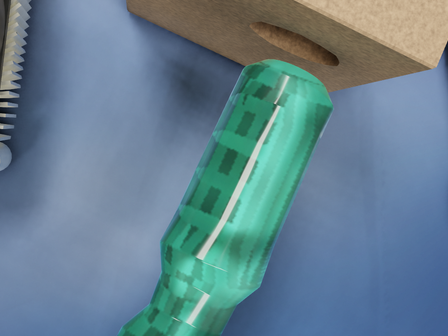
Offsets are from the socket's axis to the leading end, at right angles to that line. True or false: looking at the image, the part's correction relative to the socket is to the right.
False

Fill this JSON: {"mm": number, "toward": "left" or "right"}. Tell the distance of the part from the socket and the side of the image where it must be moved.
{"mm": 2.9, "toward": "left"}

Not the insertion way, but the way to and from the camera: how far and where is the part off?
8.1 mm too close to the camera

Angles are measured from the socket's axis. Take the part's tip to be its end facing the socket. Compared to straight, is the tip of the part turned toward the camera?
No
